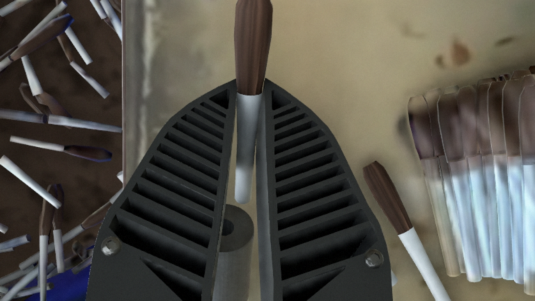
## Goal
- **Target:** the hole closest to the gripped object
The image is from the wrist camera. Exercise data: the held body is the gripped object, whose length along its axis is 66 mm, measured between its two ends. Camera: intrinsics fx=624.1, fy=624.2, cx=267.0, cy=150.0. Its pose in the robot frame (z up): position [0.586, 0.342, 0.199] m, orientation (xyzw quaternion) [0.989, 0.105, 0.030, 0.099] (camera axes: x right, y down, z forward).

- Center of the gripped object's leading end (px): [242, 197]
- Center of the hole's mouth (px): [223, 227]
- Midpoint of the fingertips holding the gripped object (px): [247, 114]
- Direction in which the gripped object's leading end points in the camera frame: [-0.06, 0.66, 0.75]
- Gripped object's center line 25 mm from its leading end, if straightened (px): [247, 131]
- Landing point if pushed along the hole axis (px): [242, 203]

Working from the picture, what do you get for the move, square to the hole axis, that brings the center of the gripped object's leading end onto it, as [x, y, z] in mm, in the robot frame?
[-4.1, -5.3, 7.1]

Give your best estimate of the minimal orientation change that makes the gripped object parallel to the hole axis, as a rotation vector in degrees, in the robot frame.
[-4, 0, 0]

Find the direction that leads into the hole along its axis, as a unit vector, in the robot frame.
[0.13, -0.83, -0.55]

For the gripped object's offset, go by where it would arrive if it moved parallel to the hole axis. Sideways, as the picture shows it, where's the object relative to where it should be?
Too far right

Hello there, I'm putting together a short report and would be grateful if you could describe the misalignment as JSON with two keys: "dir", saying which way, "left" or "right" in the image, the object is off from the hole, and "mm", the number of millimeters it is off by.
{"dir": "right", "mm": 4.9}

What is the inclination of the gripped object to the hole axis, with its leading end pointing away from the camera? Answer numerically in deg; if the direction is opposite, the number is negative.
4

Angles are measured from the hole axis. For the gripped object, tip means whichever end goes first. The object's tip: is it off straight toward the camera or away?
Away, by 4°.

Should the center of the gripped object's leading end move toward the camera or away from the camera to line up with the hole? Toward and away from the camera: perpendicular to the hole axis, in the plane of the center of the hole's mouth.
Toward

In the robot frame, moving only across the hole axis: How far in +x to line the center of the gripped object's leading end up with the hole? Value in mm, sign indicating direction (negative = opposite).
-4.1

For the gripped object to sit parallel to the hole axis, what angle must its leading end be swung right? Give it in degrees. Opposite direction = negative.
0
